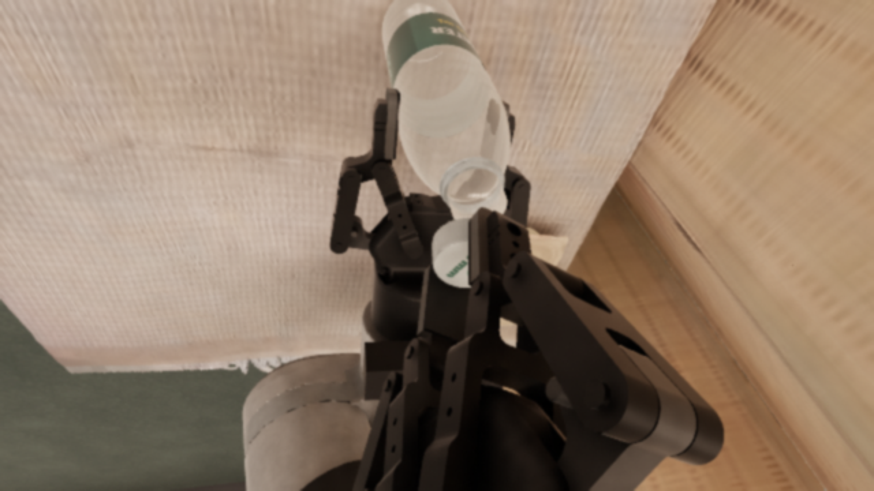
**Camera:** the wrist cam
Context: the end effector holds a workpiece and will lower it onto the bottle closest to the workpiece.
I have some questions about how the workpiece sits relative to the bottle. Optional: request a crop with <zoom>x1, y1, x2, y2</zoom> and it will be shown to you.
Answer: <zoom>360, 110, 540, 290</zoom>
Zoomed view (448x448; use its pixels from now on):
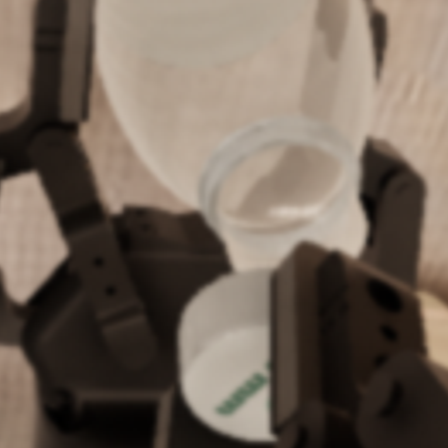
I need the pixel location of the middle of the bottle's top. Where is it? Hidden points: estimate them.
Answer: [298, 241]
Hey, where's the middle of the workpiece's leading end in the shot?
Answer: [268, 331]
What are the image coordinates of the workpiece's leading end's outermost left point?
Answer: [182, 347]
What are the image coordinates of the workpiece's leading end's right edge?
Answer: [357, 314]
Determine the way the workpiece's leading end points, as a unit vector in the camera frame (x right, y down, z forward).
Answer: [0.01, -0.72, 0.70]
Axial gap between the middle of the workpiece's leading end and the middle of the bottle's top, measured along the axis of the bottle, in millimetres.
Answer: 19 mm
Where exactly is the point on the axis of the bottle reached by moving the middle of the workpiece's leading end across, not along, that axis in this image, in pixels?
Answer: [321, 313]
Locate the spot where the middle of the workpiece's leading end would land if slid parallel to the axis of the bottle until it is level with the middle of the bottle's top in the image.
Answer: [249, 258]
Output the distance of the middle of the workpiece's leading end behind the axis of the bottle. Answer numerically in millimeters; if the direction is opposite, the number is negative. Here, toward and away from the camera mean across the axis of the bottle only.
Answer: 1
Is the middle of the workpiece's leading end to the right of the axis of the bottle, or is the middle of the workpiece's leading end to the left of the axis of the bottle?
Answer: Left
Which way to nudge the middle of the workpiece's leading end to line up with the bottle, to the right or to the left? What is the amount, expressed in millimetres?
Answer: Right, 10 mm
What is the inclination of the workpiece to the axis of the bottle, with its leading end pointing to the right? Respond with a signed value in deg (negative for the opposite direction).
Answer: 8
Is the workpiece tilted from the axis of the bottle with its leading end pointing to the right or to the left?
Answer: Right
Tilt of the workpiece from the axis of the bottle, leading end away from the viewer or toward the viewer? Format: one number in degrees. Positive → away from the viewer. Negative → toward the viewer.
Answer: 3
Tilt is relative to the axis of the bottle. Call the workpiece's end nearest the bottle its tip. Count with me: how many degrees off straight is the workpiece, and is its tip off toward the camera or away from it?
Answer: 3 degrees, away from the camera.
